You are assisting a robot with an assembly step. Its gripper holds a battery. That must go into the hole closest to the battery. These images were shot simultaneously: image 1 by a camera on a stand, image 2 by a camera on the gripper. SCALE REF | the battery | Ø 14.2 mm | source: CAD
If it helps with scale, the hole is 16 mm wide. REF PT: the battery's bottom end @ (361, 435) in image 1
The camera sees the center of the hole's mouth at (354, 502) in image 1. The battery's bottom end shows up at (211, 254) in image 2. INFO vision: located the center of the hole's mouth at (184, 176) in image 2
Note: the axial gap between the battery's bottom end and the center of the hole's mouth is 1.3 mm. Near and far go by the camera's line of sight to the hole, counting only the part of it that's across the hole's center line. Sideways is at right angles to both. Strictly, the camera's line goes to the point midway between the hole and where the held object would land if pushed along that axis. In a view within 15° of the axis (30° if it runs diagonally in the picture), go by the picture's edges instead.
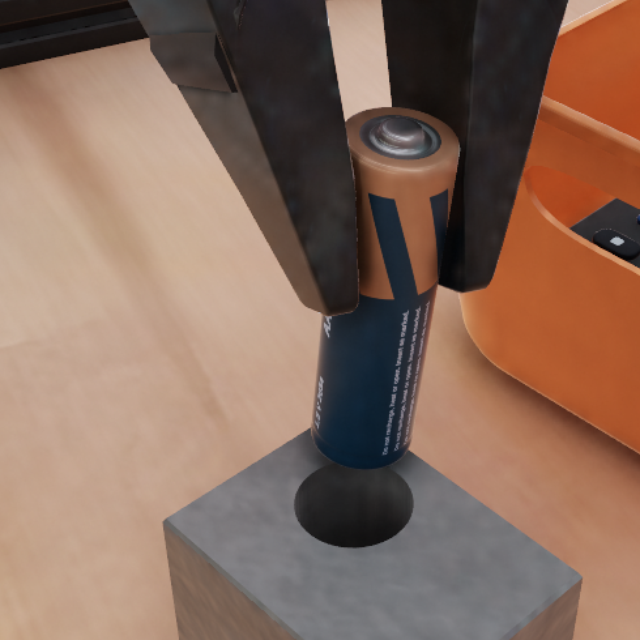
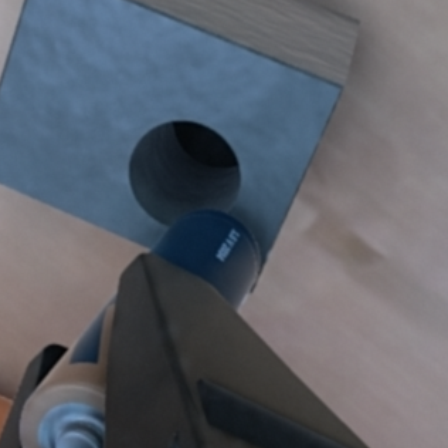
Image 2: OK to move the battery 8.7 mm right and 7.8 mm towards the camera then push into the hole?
Not yet. That move goes the wrong way. Tilt the battery's tail end 4° right and 4° towards the camera, pivoting on its leading end. Shift the battery 8.7 mm left and 7.8 mm towards the camera. Then push it straight in.
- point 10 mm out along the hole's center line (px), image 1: (353, 449)
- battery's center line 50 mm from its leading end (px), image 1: (401, 129)
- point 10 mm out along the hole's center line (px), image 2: (168, 199)
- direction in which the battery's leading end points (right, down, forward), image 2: [0.32, -0.33, 0.89]
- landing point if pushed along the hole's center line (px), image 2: (213, 250)
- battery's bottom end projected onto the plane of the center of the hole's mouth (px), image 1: (361, 442)
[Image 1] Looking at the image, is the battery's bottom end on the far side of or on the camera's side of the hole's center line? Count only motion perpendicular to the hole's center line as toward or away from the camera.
far side
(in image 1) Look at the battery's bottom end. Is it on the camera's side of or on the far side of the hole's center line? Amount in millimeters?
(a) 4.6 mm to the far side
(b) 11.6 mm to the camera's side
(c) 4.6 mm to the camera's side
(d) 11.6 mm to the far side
d
